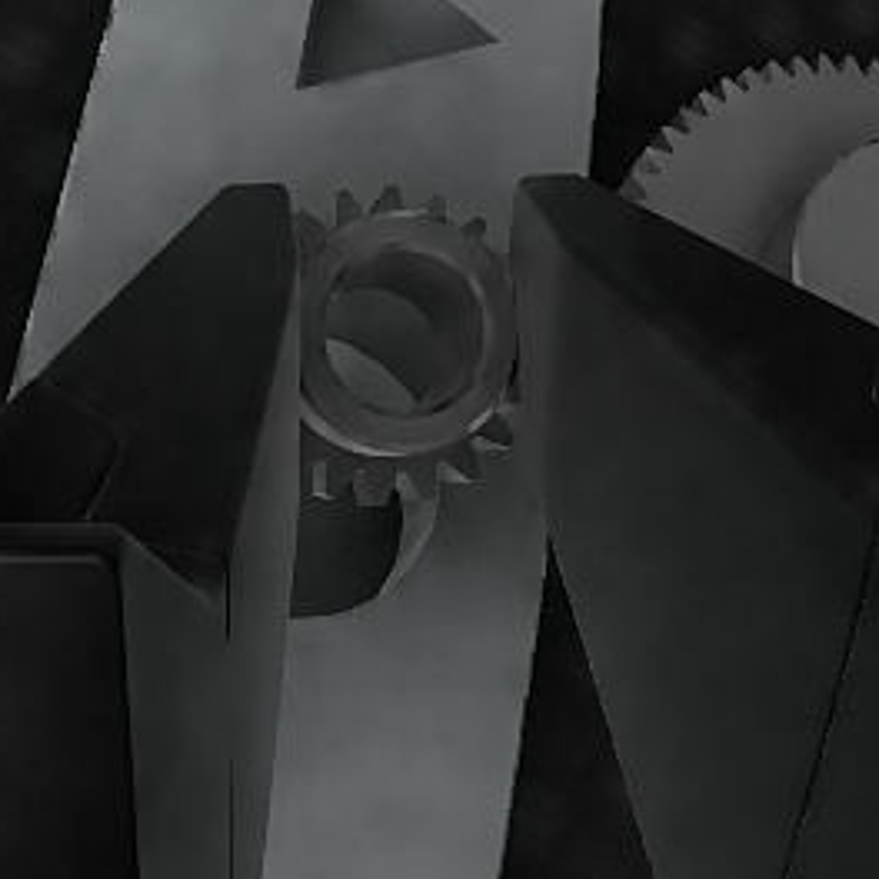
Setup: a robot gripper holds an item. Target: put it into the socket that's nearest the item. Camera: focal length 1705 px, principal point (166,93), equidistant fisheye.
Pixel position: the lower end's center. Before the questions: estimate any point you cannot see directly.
(370,356)
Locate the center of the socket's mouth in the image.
(294,471)
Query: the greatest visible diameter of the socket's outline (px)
299 px
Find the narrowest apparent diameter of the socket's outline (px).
280 px
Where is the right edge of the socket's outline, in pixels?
(440,474)
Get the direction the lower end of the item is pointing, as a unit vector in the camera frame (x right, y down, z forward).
[0.01, 0.23, 0.97]
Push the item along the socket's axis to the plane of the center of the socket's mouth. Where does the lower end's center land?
(341,400)
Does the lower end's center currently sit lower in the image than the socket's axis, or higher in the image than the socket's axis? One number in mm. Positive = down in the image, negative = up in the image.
-6.2
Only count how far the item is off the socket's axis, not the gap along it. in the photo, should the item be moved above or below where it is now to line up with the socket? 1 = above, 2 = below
2
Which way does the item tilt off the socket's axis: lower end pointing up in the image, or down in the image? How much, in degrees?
up, 16°
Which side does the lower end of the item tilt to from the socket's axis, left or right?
right
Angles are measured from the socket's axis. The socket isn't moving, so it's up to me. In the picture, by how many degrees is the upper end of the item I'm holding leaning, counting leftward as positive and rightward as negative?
7°
